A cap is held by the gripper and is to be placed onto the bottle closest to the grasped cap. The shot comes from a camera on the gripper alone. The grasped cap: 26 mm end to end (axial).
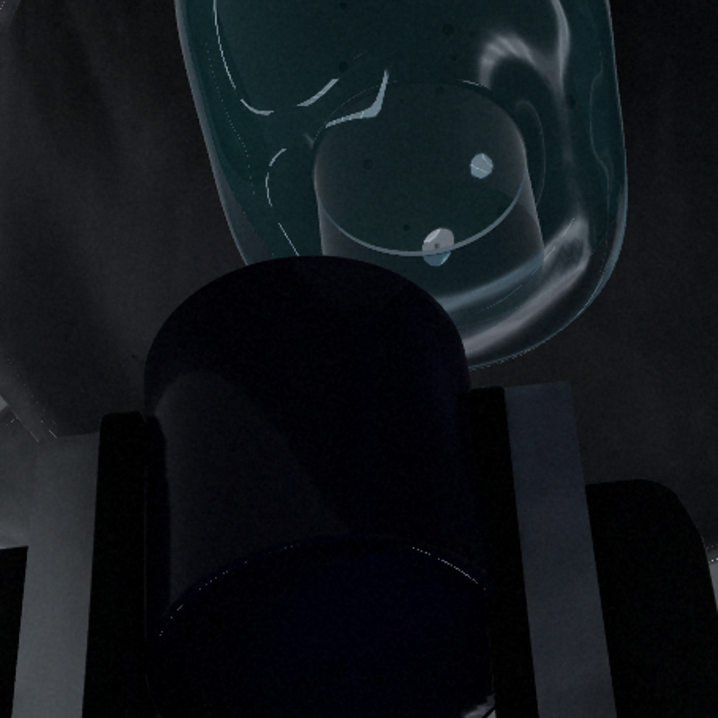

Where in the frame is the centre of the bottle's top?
(419, 170)
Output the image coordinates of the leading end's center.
(306, 379)
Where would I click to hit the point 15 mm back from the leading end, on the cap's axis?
(322, 535)
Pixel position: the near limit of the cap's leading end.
(285, 253)
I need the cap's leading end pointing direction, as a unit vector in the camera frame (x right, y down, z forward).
[-0.13, -0.72, 0.68]
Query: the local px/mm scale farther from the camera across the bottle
11.0
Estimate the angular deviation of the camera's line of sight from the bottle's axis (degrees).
40
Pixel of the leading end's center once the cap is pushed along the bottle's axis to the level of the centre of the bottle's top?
(294, 259)
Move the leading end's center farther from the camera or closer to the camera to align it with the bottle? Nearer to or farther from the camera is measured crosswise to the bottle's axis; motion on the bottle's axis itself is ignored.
closer
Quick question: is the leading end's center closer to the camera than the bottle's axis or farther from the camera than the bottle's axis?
farther
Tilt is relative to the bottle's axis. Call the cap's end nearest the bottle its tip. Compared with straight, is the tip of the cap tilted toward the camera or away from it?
The tip is tilted 3° away from the camera.
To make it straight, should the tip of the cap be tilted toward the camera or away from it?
The tip should be tilted 3° toward the camera.
